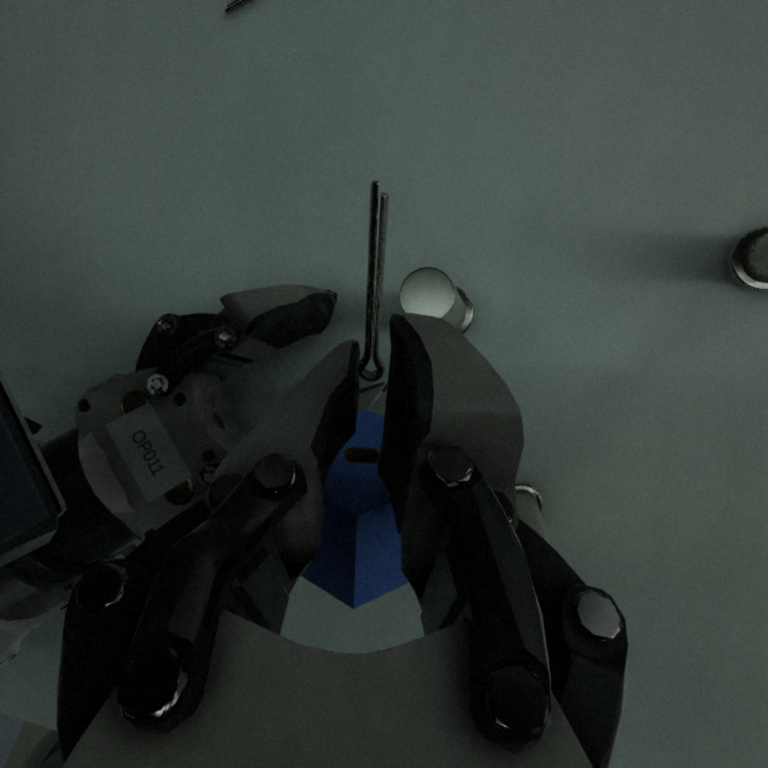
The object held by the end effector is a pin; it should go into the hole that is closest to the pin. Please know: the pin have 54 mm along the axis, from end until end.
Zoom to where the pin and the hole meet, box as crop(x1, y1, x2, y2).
crop(220, 230, 540, 550)
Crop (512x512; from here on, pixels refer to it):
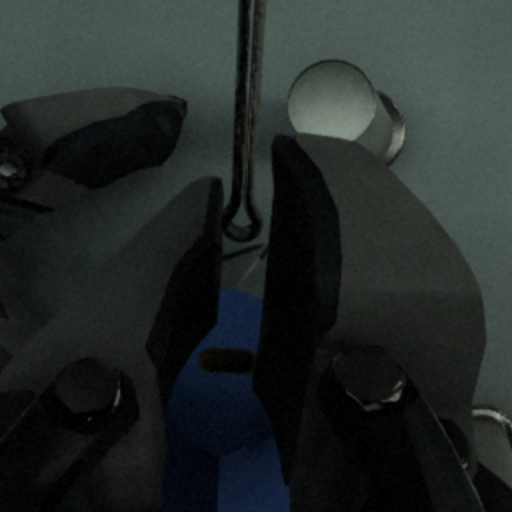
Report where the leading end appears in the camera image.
(240, 240)
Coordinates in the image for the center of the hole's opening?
(227, 360)
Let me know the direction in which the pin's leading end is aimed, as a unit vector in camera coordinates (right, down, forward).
[-0.06, 0.79, 0.60]
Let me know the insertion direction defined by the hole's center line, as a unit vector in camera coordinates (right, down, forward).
[-0.06, 0.83, 0.55]
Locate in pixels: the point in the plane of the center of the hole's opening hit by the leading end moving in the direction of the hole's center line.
(234, 370)
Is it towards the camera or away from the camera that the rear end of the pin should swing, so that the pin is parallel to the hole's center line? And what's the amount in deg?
4 deg away
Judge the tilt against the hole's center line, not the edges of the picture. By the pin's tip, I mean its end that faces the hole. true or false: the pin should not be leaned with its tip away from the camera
true
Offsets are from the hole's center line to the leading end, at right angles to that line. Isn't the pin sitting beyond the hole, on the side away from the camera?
No
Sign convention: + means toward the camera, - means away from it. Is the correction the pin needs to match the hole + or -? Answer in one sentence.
The correction is -.
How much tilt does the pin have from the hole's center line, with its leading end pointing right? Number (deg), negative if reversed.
0
